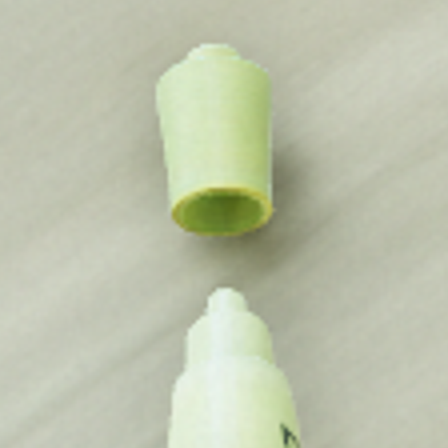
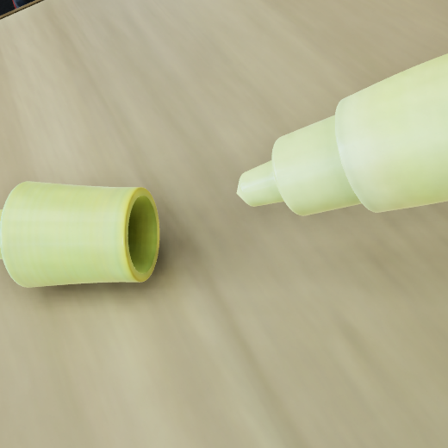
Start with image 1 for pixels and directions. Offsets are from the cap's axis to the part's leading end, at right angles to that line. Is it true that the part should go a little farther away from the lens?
Yes

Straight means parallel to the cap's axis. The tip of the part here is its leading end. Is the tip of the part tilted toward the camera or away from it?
away

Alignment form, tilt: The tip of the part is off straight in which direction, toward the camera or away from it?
The tip is off straight by 19° away from the camera.

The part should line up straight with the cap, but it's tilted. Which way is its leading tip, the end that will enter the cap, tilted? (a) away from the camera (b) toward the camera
a
